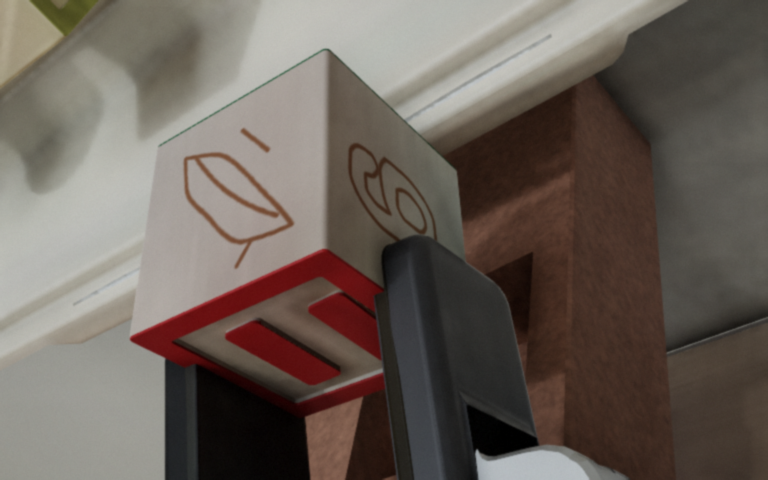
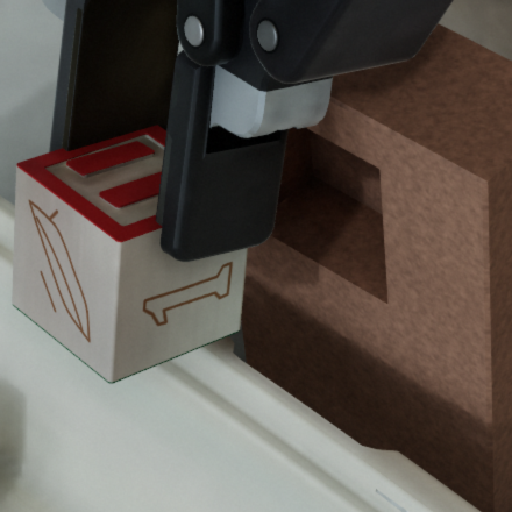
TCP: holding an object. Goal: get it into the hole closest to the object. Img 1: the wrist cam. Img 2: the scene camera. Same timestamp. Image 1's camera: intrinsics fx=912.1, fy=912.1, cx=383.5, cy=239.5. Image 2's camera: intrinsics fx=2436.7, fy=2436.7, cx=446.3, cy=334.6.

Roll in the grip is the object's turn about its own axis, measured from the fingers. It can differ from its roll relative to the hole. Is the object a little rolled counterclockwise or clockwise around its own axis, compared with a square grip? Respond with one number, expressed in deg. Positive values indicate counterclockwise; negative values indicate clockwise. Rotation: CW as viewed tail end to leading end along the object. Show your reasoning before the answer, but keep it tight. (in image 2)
Across its leading end, its midline runs from (190, 292) to (201, 155)
Square in the fingers, that would run from (192, 294) to (199, 153)
So it's rolled about 2° clockwise
Answer: -2
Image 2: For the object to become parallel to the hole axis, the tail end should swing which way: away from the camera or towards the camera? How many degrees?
7° away
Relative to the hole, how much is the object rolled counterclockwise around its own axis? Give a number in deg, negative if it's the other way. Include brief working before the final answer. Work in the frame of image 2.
Across its leading end, its midline runs from (190, 292) to (201, 155)
Matched to the hole, that would run from (188, 291) to (203, 156)
So it's rolled about 2° counterclockwise
Answer: 2
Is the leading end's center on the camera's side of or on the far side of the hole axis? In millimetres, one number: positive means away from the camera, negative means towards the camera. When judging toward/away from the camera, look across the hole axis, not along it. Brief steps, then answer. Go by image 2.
Image 2: leading end at (195, 225), hole at (313, 198)
Image 1: leading end at (376, 294), hole at (439, 370)
Let g be the gap along the axis, d the offset away from image 2's camera, and s the offset downward in image 2
s ≈ -9.7 mm
In image 2 it looks 19.7 mm out along the axis: 0.86 g + 0.51 d + 0.01 s = 19.7
In image 1 it looks -2.5 mm across the axis (down is positive): -0.99 d + 0.17 s = -2.5
Solving: g = 22.5 mm, d = 0.9 mm
Answer: 0.9
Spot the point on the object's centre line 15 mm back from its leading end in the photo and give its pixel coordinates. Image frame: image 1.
(308, 246)
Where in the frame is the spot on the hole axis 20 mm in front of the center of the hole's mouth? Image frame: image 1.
(354, 298)
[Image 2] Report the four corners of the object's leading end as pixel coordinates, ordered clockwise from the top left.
(150, 119), (254, 192), (241, 331), (140, 255)
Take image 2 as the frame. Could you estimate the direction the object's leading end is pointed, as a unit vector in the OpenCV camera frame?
[0.72, -0.32, 0.62]
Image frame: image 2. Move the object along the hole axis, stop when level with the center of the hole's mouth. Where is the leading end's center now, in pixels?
(278, 159)
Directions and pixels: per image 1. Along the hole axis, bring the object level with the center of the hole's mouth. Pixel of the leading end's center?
(476, 379)
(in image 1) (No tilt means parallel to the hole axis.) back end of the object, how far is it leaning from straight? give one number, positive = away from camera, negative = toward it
-16°
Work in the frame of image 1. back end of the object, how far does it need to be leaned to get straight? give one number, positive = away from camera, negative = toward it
+16°
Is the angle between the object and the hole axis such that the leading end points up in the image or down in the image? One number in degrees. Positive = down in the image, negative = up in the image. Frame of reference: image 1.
-4
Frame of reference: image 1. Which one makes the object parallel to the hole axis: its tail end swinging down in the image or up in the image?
up
